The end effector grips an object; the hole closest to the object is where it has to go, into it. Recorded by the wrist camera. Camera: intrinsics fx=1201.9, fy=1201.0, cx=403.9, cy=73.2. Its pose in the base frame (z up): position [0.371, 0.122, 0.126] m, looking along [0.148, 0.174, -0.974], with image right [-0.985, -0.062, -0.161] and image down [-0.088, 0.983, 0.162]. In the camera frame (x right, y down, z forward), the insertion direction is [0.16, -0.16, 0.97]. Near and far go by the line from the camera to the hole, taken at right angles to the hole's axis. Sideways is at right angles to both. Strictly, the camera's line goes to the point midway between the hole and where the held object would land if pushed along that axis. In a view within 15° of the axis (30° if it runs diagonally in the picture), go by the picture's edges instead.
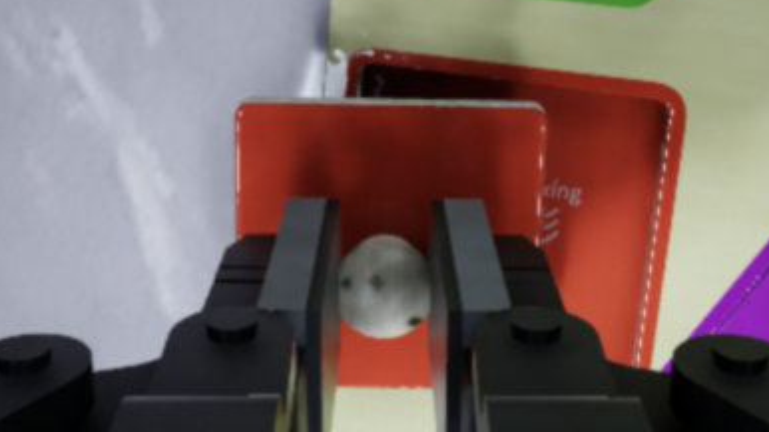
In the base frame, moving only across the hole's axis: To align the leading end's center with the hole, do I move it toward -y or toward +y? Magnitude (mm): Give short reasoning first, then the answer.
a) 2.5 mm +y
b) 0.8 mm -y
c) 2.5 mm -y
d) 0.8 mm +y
Move to the right ≈ 13.0 mm, along [-0.95, 0.32, 0.00]
Move away from the viewer ≈ -5.2 mm, along [0.32, 0.95, 0.00]
y: 13.0 × 0.32 + -5.2 × 0.95 = -0.8 mm
Answer: b
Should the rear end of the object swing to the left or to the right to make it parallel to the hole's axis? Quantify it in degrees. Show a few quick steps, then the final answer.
Leading end at (388, 241)
10 mm back along its center line: (387, 271)
If it were straight, that would be at (375, 264)
The difference has a component of 14.3 px to the right
At about 7.65 px/mm, that's 14.3 / 7.65 = 1.9 mm
Its rear end leans asin(1.9 / 10) = 11° that way, so its leading end points to the left
Answer: 11° left
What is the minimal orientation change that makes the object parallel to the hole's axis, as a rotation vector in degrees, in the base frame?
[5, 10, 0]
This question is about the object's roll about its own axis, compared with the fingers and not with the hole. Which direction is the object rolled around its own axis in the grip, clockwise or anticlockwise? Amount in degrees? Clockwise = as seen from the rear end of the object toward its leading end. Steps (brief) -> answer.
Across its leading end, its midline runs from (238, 239) to (538, 244)
Square in the fingers, that would run from (238, 241) to (538, 242)
So it's rolled about 1° clockwise
Answer: 1° clockwise
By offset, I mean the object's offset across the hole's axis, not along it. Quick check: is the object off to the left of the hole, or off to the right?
It's off to the left.
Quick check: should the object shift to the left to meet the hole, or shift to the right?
It should shift to the right.
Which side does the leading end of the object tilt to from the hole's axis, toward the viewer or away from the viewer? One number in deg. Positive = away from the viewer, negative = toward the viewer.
-1
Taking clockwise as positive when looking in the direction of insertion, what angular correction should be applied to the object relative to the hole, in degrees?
4°
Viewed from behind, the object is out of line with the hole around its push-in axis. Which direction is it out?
Counterclockwise
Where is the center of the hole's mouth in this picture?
(494, 231)
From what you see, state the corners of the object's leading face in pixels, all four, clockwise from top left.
(236, 95), (545, 100), (531, 379), (240, 374)
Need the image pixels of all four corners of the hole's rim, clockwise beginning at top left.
(357, 60), (672, 99), (630, 400), (330, 351)
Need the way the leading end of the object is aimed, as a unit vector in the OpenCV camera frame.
[0.00, -0.25, 0.97]
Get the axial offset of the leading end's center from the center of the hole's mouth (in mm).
8.0
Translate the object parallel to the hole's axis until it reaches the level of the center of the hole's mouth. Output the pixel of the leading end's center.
(398, 225)
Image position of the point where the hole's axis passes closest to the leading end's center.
(489, 248)
